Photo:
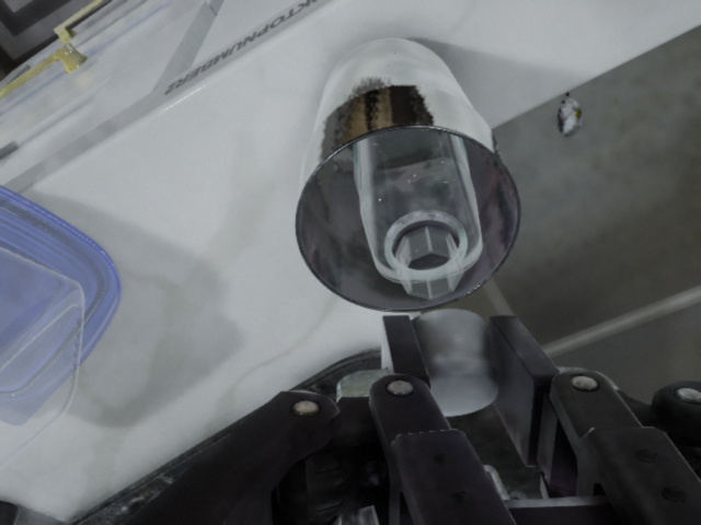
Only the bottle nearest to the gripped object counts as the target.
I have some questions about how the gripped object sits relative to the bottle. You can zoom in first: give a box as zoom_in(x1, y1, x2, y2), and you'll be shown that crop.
zoom_in(350, 180, 590, 420)
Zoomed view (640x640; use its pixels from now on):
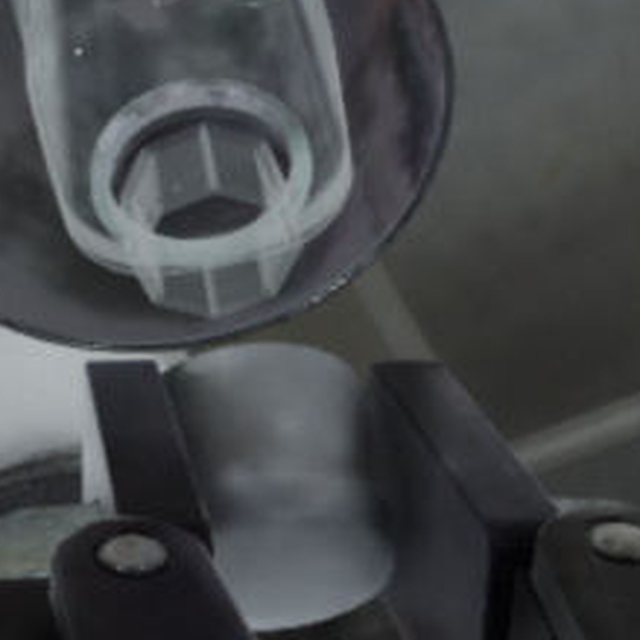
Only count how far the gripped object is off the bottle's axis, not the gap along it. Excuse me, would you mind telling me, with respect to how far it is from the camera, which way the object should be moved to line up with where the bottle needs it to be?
Nearer the camera
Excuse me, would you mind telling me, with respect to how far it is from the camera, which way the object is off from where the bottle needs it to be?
Too far from the camera
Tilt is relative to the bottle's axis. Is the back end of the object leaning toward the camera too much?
No
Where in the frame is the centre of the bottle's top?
[214, 253]
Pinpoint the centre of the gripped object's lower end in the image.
[247, 406]
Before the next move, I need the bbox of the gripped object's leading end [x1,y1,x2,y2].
[131, 340, 363, 466]
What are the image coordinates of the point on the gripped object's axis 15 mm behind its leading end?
[268, 541]
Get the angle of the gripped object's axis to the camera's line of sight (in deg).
58 deg
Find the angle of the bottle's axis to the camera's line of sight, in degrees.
39 deg
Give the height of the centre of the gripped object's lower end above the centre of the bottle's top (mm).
14.8 mm
